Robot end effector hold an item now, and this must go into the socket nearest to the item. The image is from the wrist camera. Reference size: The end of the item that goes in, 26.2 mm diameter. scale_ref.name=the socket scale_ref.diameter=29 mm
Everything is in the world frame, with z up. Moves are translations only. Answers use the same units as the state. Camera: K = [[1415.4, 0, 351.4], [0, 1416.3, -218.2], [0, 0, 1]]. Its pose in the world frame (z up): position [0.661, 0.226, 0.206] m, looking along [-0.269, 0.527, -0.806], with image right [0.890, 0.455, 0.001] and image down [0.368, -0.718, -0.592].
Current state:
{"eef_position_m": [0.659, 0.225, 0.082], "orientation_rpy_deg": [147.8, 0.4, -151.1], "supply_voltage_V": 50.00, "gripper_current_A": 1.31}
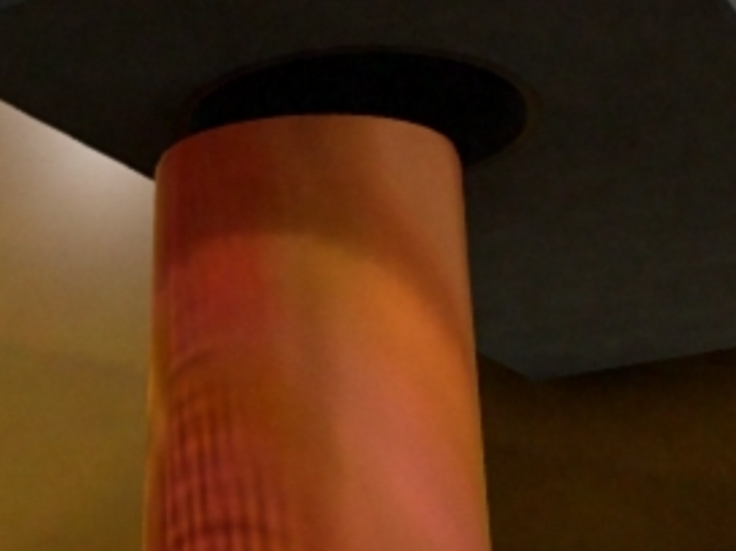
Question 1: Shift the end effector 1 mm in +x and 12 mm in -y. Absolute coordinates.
[0.660, 0.213, 0.082]
